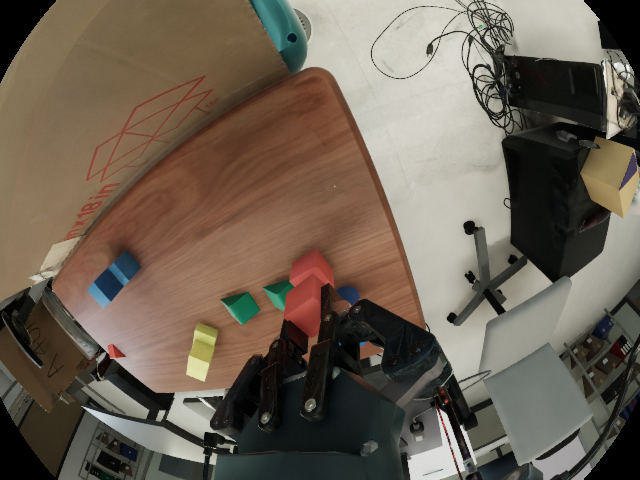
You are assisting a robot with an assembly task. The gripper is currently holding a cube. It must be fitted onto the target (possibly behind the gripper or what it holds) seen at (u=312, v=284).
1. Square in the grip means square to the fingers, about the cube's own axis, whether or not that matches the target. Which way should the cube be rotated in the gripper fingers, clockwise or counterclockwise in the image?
Clockwise
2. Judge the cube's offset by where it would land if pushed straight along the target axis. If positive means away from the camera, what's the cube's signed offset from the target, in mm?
-7.9 mm
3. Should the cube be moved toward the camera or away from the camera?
away from the camera
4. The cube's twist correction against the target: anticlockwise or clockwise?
The twist correction is clockwise.
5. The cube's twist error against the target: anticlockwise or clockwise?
The twist error is anticlockwise.
